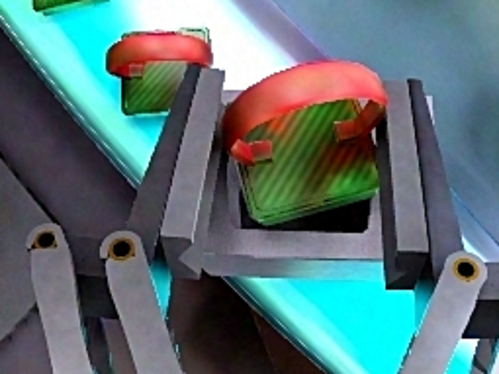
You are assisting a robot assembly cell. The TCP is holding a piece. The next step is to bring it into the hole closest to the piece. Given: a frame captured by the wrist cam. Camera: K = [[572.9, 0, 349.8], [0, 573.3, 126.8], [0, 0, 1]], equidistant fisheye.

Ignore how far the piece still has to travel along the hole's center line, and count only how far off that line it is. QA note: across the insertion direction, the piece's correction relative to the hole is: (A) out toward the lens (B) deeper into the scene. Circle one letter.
A
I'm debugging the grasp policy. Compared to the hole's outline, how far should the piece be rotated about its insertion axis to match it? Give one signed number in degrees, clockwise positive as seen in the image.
18.7°
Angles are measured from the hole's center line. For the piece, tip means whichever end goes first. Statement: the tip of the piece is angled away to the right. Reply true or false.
false
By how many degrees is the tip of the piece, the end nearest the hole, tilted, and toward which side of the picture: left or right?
4.0° to the left
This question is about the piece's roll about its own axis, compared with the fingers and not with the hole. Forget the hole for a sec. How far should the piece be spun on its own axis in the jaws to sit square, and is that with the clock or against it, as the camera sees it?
19.2 degrees with the clock
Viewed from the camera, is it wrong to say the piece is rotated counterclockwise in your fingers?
No
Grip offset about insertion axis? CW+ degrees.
-19.2°
